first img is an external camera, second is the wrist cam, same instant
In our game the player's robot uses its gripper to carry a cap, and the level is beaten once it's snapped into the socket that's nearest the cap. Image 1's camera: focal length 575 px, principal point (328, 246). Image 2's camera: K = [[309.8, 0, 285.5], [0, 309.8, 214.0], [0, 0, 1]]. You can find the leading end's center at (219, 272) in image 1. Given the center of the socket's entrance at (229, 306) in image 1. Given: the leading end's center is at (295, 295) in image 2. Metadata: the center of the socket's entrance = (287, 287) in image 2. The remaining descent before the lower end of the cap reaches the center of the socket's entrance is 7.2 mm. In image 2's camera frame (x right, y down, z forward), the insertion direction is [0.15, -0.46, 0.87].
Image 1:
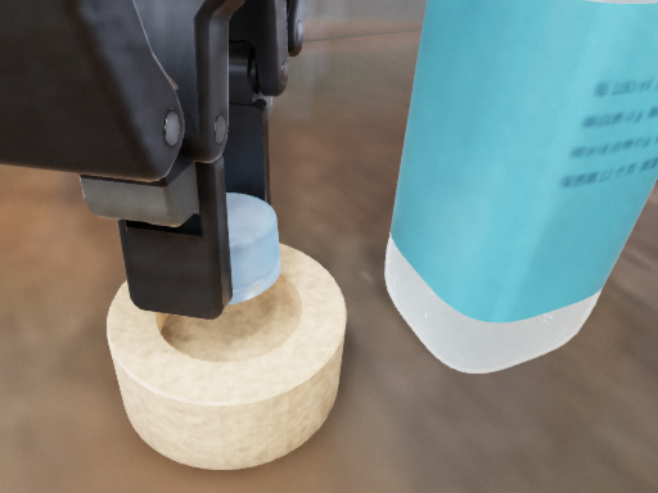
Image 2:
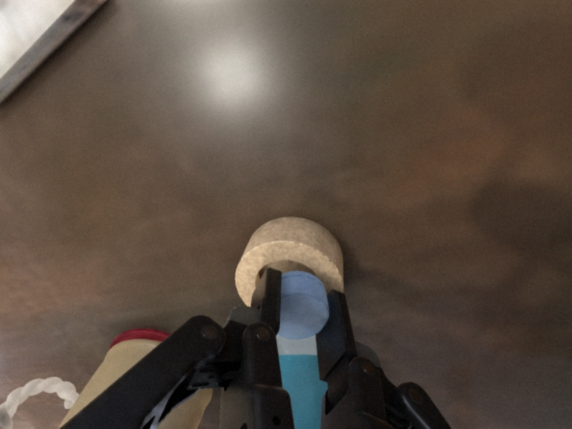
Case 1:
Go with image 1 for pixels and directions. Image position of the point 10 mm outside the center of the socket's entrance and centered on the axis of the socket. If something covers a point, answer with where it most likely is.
(228, 276)
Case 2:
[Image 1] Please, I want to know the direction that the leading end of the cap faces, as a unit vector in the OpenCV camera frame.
[0.01, 0.87, 0.49]
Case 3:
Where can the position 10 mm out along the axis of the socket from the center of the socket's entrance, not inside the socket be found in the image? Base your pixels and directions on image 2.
(285, 300)
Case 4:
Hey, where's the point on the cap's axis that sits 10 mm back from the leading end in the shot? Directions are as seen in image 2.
(296, 308)
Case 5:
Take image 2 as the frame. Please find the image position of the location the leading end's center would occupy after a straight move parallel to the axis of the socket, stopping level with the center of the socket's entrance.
(297, 285)
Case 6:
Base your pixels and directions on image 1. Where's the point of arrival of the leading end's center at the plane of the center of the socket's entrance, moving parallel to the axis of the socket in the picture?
(220, 293)
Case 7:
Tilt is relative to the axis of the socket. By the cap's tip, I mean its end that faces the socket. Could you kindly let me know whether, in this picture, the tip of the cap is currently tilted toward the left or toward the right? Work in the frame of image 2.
The tip is tilted toward the left.
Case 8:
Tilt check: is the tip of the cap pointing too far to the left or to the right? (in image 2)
left
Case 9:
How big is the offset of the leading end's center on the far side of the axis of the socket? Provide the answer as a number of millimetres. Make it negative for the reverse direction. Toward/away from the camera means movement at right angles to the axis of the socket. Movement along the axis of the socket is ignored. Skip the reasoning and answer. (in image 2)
-2.6
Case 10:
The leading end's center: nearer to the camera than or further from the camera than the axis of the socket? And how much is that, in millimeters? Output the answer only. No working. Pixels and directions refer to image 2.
2.6 mm nearer
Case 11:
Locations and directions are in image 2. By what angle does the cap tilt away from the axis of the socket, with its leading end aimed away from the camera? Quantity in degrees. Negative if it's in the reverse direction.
4
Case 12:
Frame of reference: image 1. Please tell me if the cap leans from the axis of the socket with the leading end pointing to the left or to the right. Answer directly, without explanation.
right
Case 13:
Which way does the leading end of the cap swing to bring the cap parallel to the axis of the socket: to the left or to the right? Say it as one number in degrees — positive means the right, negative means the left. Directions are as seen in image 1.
-3
